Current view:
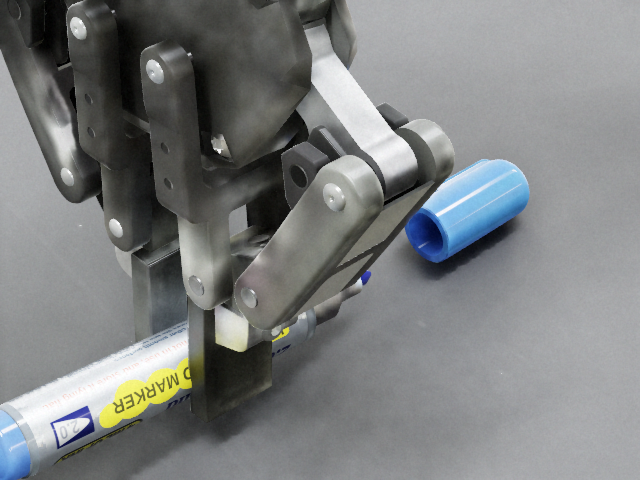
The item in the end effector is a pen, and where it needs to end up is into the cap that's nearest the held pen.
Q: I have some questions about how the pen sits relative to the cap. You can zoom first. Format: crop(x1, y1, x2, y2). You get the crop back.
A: crop(340, 170, 500, 330)
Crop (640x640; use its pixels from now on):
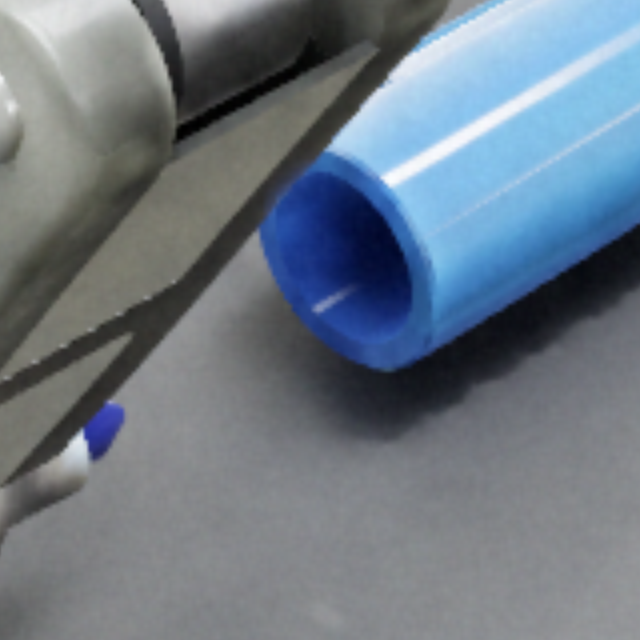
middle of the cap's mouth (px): (343, 257)
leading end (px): (120, 412)
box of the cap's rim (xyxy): [276, 171, 411, 343]
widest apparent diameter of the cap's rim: 189 px
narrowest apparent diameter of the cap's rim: 111 px
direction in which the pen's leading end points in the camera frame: [0.74, -0.33, 0.59]
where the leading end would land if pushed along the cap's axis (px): (383, 254)
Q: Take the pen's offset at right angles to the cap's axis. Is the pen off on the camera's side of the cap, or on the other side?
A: the camera's side
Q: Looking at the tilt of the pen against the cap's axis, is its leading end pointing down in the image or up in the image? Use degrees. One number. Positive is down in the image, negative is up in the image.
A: 5
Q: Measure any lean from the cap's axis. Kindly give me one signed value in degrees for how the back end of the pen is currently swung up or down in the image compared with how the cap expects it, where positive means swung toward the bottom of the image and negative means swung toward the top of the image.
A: -5°
